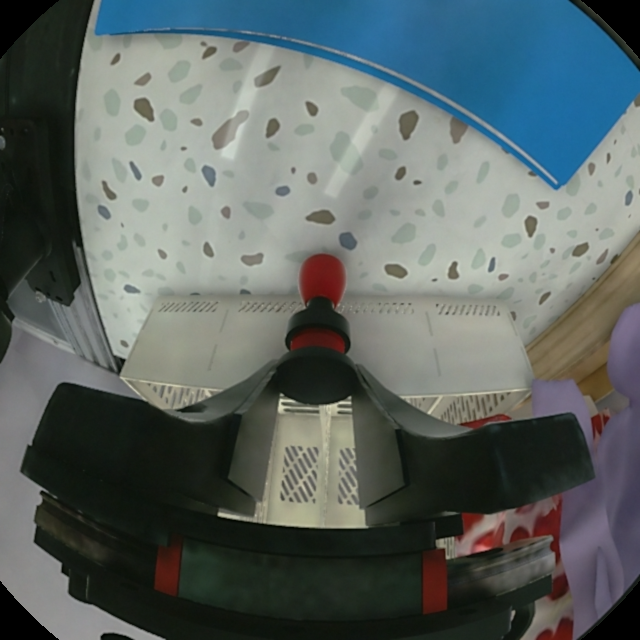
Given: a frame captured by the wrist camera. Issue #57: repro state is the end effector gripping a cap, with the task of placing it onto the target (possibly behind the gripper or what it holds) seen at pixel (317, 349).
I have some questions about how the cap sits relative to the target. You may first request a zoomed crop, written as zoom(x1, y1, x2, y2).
zoom(250, 230, 410, 390)
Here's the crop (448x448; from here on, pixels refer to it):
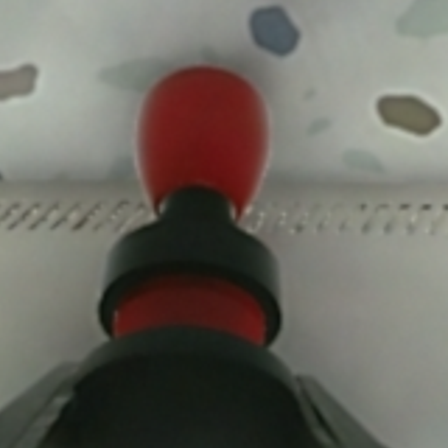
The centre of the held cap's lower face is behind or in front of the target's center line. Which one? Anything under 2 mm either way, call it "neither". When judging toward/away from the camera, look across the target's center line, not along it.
In front
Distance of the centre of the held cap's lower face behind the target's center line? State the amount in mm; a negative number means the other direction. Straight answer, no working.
-14.6
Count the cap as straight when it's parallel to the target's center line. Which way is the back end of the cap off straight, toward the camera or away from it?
Toward the camera, by 7.5°.
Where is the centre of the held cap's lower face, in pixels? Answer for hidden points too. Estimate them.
(185, 401)
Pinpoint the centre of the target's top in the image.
(188, 335)
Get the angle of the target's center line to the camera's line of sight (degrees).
55.3 deg
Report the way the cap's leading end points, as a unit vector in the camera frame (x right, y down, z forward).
[0.04, -0.67, 0.75]
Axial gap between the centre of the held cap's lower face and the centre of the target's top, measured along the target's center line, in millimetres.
24.1 mm
